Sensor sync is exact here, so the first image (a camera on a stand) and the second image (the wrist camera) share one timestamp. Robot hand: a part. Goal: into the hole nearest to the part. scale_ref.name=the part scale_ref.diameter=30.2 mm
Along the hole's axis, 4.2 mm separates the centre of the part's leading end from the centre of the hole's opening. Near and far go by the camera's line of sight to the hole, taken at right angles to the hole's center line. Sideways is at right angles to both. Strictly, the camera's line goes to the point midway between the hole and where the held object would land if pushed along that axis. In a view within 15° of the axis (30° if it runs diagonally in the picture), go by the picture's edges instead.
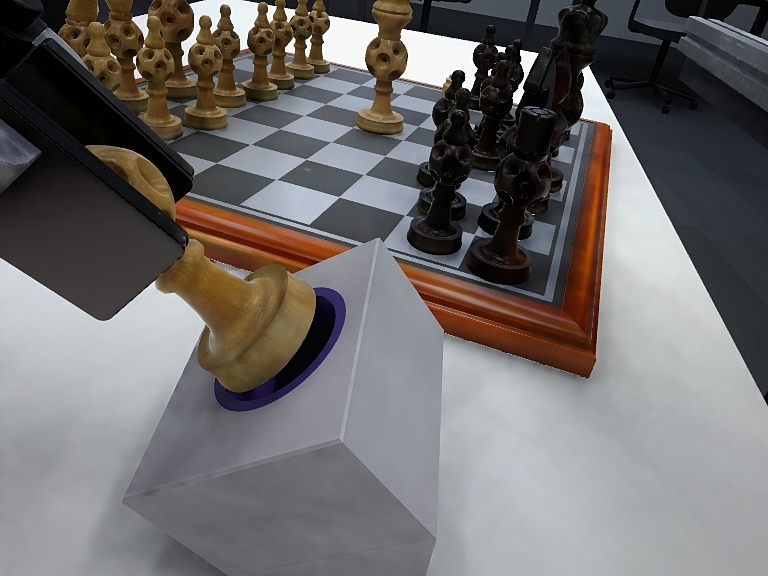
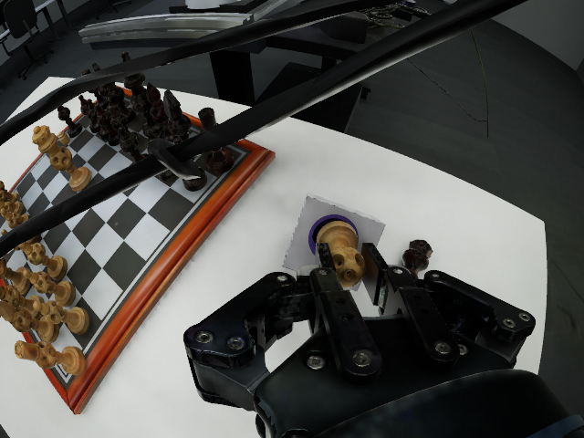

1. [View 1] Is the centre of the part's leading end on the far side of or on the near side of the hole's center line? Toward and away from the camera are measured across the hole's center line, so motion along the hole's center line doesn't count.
Near side
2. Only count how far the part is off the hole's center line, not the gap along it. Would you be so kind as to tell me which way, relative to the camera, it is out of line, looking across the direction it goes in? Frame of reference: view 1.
Toward the camera
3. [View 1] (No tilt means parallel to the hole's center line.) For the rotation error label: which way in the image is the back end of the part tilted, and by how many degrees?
Left, 9°
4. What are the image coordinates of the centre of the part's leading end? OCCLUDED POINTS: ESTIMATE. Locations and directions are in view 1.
[270, 336]
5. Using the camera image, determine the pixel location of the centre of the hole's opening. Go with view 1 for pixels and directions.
[278, 344]
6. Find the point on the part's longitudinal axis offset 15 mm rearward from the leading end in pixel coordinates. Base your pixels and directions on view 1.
[221, 300]
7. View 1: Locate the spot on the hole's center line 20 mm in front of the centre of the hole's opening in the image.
[225, 287]
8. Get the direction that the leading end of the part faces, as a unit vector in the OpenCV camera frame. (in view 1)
[0.61, 0.58, 0.54]
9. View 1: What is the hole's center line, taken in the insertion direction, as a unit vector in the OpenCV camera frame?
[0.50, 0.69, 0.52]
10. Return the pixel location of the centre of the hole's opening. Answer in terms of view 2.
[333, 239]
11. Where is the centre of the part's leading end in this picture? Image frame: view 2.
[336, 239]
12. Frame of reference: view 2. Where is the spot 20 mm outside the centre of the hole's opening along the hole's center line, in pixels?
[335, 246]
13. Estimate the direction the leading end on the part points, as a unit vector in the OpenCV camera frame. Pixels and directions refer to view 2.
[0.01, -0.31, 0.95]
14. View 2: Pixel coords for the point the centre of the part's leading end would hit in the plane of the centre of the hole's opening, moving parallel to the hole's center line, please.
[336, 238]
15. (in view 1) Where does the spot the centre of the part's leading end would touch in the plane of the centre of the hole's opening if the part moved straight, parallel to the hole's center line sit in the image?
[281, 348]
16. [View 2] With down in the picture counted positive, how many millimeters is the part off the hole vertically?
-0.7 mm
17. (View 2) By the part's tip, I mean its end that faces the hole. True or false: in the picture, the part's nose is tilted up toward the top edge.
True
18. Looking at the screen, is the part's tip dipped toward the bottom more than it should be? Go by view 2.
No
